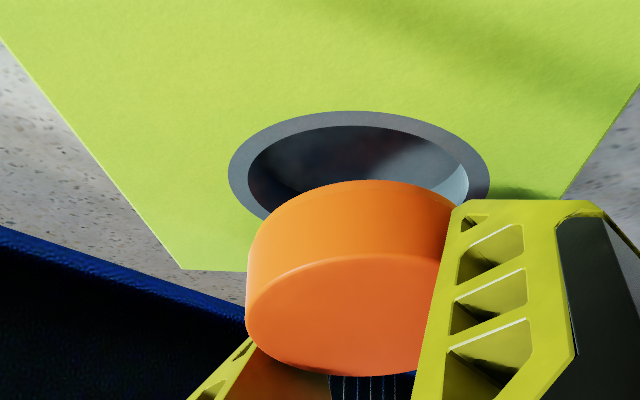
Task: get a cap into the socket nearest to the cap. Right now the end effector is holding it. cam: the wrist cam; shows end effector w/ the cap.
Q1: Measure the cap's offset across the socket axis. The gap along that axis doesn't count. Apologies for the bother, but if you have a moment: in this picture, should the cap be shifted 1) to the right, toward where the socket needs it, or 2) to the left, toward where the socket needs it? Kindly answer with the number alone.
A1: 2

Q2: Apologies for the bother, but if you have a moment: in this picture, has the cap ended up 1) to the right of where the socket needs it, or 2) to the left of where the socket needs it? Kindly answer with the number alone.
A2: 1

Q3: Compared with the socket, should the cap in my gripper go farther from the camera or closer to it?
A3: It should go closer to the camera.

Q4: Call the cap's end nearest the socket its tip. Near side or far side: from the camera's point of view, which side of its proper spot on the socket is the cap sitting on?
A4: Far side

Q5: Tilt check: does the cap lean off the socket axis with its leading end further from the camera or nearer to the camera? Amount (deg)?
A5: 13 deg further

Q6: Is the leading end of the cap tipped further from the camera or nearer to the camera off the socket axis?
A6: further

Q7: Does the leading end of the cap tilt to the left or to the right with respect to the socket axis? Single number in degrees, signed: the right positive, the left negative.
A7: -5

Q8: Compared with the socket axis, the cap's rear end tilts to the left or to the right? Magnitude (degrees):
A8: 5 deg right

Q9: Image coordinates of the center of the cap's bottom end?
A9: (362, 254)

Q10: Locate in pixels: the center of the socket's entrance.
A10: (356, 191)

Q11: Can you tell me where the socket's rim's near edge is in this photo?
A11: (357, 125)

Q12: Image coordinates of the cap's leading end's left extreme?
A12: (253, 257)

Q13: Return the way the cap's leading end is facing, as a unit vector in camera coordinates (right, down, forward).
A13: [-0.01, -0.75, 0.66]

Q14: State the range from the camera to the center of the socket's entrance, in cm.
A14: 12.5 cm

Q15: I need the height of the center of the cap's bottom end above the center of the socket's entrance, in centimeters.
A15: 1.6

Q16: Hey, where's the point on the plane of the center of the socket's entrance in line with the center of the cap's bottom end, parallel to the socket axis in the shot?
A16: (364, 195)
